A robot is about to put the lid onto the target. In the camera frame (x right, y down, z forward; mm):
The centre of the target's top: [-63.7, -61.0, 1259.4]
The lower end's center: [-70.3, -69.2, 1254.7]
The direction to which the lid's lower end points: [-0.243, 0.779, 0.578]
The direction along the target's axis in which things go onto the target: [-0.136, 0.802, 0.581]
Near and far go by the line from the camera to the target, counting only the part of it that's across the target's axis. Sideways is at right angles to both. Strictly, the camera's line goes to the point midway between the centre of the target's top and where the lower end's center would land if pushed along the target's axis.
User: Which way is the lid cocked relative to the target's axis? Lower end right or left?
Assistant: left
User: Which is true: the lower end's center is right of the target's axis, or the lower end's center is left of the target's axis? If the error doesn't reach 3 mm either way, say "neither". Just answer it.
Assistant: left
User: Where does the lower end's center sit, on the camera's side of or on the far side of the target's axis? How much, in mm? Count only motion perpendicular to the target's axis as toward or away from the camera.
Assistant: 1 mm to the far side
